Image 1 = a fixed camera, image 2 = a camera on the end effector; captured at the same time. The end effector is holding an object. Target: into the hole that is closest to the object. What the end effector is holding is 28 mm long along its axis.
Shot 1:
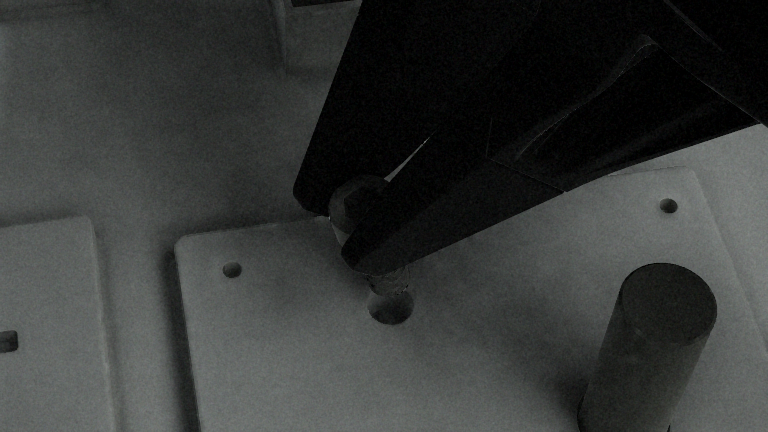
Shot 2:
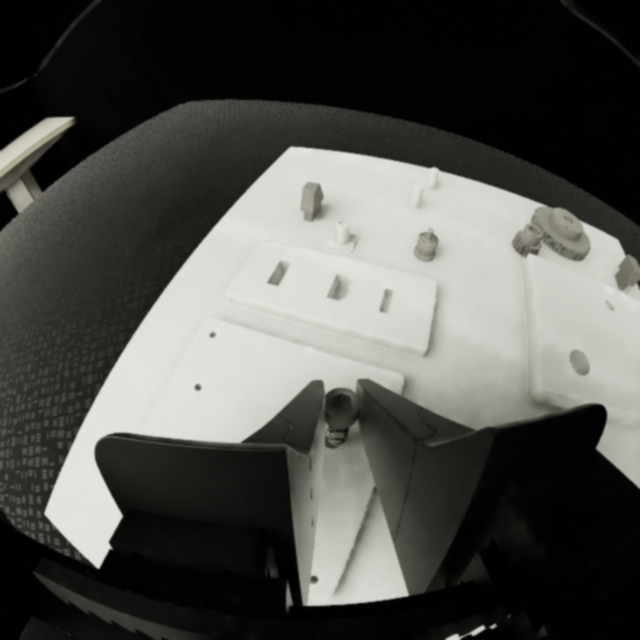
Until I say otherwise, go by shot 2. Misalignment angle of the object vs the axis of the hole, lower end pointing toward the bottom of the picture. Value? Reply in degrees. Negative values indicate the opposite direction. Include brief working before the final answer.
Lower end at [336, 436]
20 mm back along its center line: [340, 414]
If it were straight, that would be at [337, 425]
The difference has a component of 11.7 px toward the top of the picture
At about 2.69 px/mm, that's 11.7 / 2.69 = 4.3 mm
Its rear end leans asin(4.3 / 20) = 12° that way, so its lower end points toward the bottom of the picture
Answer: 12
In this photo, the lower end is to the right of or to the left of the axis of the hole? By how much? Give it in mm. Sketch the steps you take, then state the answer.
Lower end at [336, 436], hole at [332, 438]
Gap along the axis ≈ 6.2 mm
Pushed straight in, it lands at [336, 439]
Its miss has a component of 3.9 px to the right
Scale that way ≈ 2.33 px/mm
Offset = 3.9 / 2.33 = 1.7 mm
Answer: right, 1.7 mm
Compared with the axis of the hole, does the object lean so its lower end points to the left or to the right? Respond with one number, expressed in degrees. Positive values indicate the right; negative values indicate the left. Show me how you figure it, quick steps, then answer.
Lower end at [336, 436]
20 mm back along its center line: [340, 414]
If it were straight, that would be at [337, 425]
The difference has a component of 2.7 px to the right
At about 2.83 px/mm, that's 2.7 / 2.83 = 1.0 mm
Its rear end leans asin(1.0 / 20) = 3° that way, so its lower end points to the left
Answer: -3
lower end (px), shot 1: [389, 279]
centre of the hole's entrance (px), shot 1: [390, 304]
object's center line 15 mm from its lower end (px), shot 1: [376, 241]
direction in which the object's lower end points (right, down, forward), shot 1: [0.17, 0.50, 0.85]
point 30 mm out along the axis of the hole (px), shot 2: [333, 421]
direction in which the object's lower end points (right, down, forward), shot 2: [-0.01, 0.72, 0.69]
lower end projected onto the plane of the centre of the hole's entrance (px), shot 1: [388, 296]
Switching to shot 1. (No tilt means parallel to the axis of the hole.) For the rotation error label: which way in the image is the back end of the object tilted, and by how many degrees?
Left, 12°
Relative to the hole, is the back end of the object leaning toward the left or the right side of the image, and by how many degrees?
Toward the left side, 12 degrees
